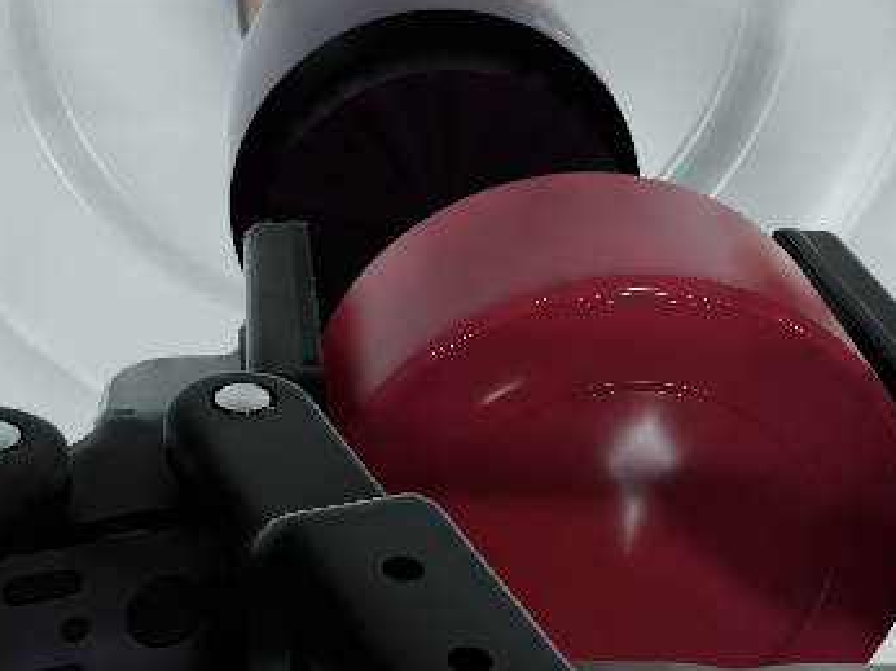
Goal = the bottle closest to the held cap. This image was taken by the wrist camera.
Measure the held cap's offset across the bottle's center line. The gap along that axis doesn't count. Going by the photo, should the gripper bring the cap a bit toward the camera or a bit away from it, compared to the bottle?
A bit toward the camera, 4.2 mm.
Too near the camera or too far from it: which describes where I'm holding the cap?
Too far from it.
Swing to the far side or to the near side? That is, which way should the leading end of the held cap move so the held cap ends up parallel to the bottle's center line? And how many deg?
Far side, 1°
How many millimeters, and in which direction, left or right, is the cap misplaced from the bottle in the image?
6.7 mm, right
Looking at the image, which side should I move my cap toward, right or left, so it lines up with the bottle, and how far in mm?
Left, 6.7 mm
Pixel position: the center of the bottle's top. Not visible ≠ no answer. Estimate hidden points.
(446, 246)
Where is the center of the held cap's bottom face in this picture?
(569, 415)
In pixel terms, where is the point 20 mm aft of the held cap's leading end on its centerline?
(614, 545)
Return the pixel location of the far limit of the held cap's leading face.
(634, 622)
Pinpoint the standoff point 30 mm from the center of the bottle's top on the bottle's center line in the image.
(482, 377)
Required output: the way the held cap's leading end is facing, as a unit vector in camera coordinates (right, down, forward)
[0.00, -0.36, 0.93]
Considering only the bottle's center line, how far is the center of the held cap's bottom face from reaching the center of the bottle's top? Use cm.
3.39 cm
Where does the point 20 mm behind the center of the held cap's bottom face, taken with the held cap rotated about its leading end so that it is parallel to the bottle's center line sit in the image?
(615, 541)
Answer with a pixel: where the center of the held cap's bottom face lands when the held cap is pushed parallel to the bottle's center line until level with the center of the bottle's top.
(513, 261)
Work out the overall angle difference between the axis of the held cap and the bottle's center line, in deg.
1°
